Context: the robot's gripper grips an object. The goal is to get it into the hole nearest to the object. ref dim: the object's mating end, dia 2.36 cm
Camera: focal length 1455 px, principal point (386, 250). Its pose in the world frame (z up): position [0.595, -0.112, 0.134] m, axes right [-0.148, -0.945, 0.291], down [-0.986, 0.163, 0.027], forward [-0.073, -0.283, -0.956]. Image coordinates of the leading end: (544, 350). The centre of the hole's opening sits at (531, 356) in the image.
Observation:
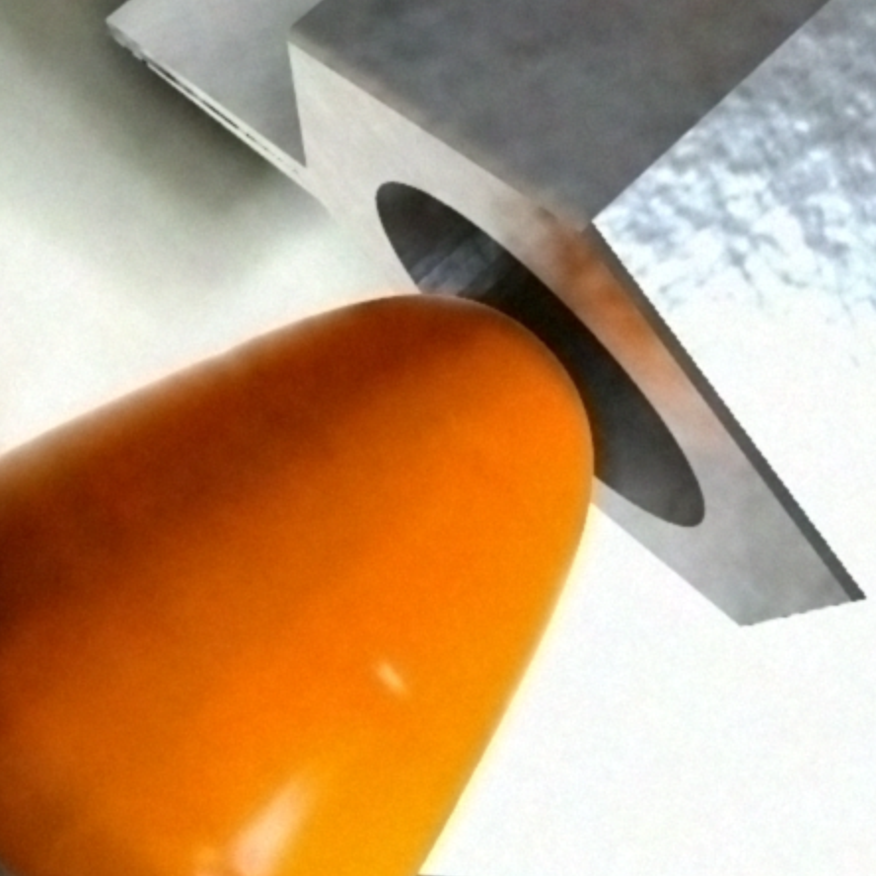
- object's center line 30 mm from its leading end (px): (149, 717)
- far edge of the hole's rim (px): (499, 387)
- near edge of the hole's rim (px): (575, 314)
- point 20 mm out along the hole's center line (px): (298, 576)
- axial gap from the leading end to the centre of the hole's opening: 1 mm
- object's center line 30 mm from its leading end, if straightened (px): (150, 721)
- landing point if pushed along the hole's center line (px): (556, 338)
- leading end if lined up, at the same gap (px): (520, 367)
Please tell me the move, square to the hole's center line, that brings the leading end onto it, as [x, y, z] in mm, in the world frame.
[-2.0, -1.3, -7.5]
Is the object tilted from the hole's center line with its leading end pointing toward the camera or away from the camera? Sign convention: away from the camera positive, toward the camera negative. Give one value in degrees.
-1
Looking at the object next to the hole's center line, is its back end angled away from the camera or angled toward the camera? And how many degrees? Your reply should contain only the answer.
away, 1°
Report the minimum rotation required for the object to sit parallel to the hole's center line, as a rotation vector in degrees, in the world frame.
[1, 1, 0]
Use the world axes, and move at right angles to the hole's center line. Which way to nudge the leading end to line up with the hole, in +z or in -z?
-z
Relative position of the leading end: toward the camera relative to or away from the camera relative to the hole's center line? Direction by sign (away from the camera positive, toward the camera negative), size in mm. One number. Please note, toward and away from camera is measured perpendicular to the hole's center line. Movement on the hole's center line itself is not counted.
-8
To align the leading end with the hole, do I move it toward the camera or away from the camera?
away
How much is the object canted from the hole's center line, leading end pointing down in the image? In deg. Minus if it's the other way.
0
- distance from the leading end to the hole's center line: 8 mm
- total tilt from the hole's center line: 1°
